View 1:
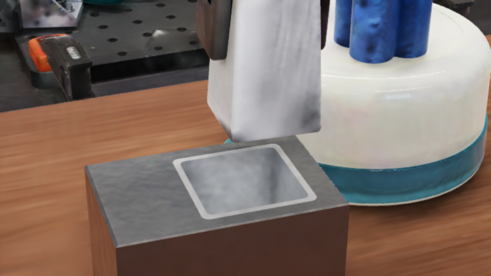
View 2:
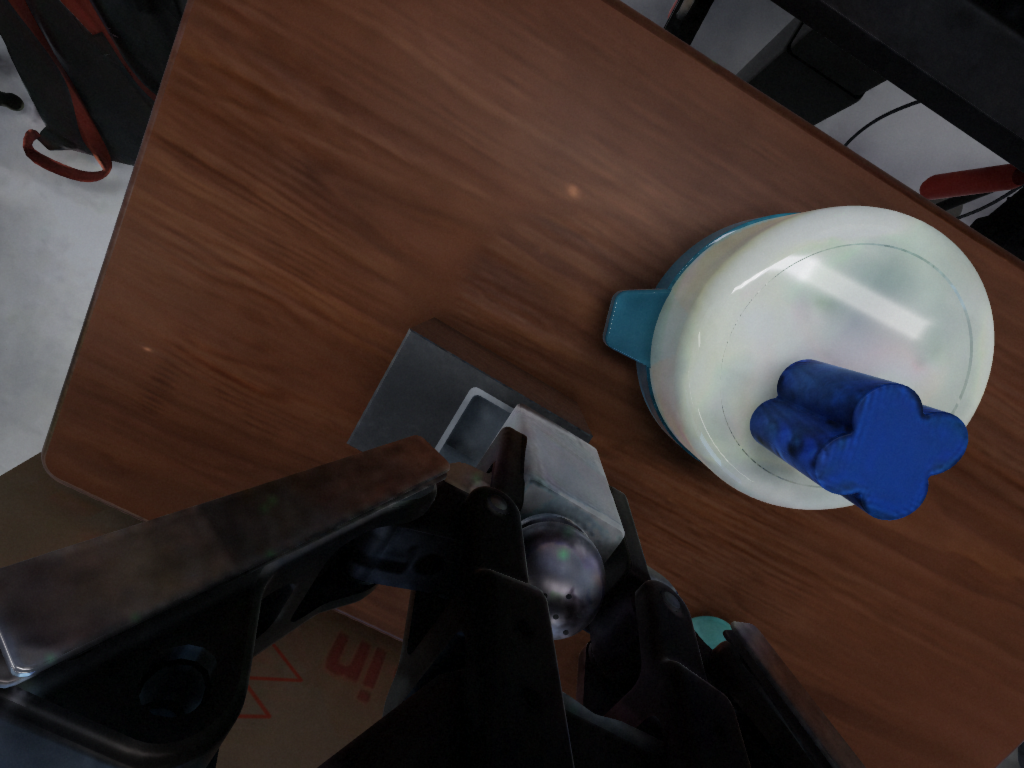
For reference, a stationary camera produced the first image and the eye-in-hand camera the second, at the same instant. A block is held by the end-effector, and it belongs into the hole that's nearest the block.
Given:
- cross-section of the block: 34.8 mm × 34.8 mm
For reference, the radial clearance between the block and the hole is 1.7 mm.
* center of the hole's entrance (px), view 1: (242, 179)
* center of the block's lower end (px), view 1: (262, 118)
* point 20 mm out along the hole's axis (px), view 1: (243, 131)
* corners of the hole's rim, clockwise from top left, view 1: (178, 162), (273, 146), (310, 197), (208, 215)
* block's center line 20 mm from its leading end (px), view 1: (264, 69)
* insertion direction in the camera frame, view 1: [-0.01, 0.87, 0.49]
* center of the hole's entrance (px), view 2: (492, 454)
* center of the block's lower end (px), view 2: (533, 462)
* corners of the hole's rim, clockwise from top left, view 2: (475, 392), (556, 440), (508, 513), (428, 469)
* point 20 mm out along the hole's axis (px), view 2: (488, 475)
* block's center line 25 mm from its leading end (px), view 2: (537, 493)
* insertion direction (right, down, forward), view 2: [0.02, -0.23, 0.97]
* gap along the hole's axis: 17.5 mm
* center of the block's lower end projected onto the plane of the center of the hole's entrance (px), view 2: (532, 445)
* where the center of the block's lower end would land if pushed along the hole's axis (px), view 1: (262, 158)
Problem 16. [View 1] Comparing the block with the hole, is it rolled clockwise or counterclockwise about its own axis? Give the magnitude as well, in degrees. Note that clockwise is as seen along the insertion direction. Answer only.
1 deg clockwise
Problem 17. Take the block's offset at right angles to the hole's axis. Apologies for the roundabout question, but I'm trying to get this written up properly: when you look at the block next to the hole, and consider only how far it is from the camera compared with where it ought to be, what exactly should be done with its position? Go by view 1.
Move it closer to the camera
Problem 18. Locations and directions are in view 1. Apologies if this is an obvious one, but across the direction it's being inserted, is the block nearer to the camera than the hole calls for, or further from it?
further
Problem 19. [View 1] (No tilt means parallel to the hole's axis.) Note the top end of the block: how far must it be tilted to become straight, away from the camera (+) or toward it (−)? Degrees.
-2°
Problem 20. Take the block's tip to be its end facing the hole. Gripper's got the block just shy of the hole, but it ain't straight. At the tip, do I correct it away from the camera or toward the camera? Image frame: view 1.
Away
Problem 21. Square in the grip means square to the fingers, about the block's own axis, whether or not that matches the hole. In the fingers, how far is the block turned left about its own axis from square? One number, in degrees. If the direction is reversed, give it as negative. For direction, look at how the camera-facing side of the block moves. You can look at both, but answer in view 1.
+1
